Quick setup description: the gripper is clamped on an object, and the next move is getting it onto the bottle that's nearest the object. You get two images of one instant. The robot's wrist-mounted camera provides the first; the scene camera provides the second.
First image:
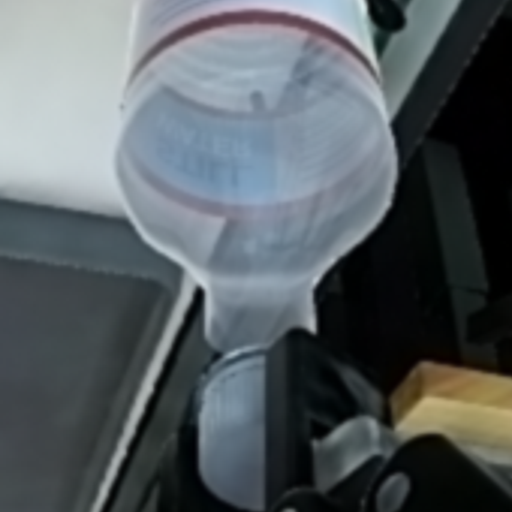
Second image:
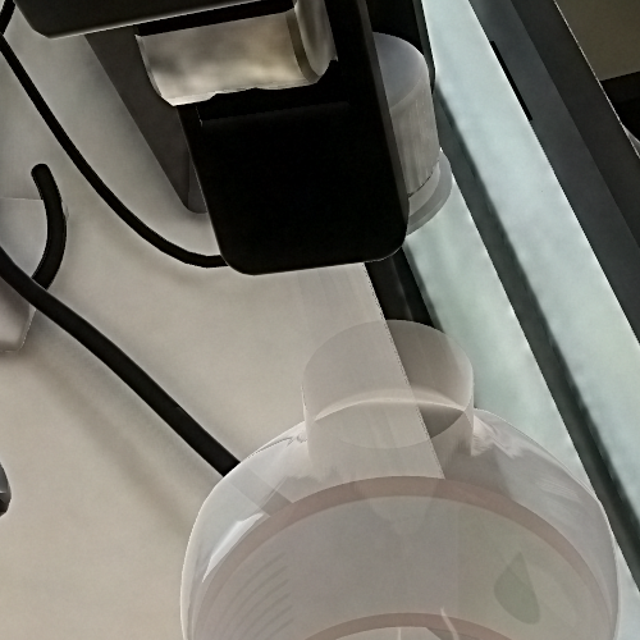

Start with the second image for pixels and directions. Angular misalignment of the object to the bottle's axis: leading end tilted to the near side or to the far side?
near side

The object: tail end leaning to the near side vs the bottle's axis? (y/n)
no

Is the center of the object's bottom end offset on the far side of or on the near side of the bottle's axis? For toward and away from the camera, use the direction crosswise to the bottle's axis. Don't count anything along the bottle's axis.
far side

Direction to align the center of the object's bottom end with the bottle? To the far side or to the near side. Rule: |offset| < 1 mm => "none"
near side

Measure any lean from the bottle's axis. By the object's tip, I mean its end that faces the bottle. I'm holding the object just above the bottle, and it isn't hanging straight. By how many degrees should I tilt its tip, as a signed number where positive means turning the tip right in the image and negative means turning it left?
-6°

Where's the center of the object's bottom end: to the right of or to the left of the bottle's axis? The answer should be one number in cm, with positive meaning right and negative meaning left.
-0.44

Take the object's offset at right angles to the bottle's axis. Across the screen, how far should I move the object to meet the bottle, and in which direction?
4.4 mm to the right
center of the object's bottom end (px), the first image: (271, 398)
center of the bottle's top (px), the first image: (259, 284)
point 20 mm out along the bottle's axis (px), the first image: (261, 364)
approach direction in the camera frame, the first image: [0.01, -0.86, 0.52]
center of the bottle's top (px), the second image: (389, 442)
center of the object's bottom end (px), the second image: (341, 200)
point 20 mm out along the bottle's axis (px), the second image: (385, 340)
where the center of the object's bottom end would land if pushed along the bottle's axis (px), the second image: (354, 387)
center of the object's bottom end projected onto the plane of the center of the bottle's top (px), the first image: (266, 250)

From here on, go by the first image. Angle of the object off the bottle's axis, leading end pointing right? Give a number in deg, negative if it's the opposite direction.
-1

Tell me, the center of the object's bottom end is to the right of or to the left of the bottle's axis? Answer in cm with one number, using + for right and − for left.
0.17

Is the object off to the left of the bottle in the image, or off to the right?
It's off to the right.

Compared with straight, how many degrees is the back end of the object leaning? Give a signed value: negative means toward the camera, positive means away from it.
-13°
